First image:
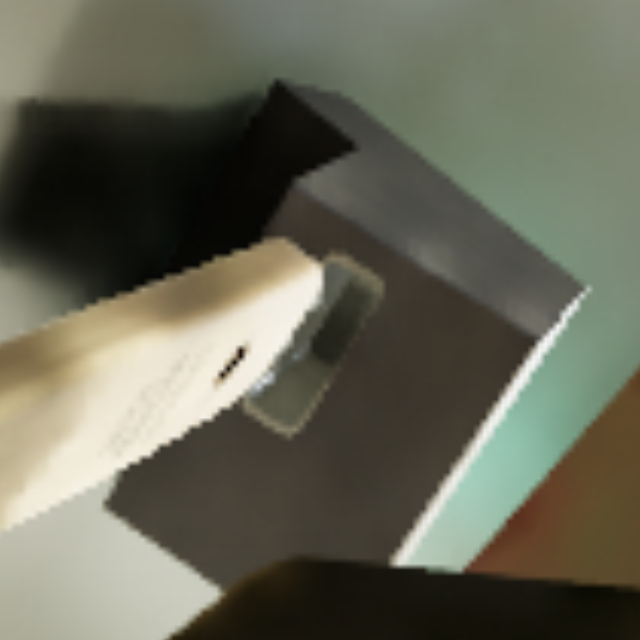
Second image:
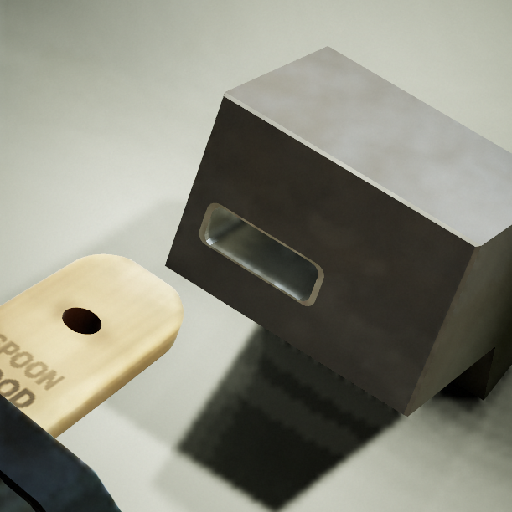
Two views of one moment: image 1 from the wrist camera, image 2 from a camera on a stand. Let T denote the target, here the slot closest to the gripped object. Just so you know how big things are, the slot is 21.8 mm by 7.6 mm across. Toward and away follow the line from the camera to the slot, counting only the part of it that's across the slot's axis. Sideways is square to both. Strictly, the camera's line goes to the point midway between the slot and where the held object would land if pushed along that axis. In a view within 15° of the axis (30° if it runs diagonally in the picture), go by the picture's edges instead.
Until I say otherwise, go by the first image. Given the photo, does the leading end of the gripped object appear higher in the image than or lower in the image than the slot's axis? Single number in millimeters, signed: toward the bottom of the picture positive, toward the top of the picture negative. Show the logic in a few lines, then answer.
Leading end at [273, 311], slot at [312, 346]
Gap along the axis ≈ 20.4 mm
Pushed straight in, it lands at [319, 279]
Its miss has a component of 67.1 px toward the top of the picture
Scale that way ≈ 7.94 px/mm
Offset = 67.1 / 7.94 = 8.5 mm
Answer: -8.5

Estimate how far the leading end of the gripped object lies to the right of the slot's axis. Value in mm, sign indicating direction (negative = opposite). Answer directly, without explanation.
+0.6

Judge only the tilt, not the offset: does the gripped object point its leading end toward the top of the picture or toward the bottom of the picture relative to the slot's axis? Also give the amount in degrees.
1° down

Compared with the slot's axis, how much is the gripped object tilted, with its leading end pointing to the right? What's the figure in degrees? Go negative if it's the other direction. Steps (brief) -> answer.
Leading end at [273, 311]
50 mm back along its center line: [91, 403]
If it were straight, that would be at [125, 412]
The difference has a component of 34.4 px to the left
At about 10.13 px/mm, that's 34.4 / 10.13 = 3.4 mm
Its tail end leans asin(3.4 / 50) = 4° that way, so its leading end points to the right
Answer: +4

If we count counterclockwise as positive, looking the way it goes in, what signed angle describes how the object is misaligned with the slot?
-3°

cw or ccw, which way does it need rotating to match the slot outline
ccw
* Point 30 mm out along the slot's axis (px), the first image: [241, 401]
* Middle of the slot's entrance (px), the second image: [261, 254]
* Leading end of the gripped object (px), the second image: [150, 286]
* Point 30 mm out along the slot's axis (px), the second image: [161, 312]
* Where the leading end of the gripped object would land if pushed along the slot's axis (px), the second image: [217, 248]
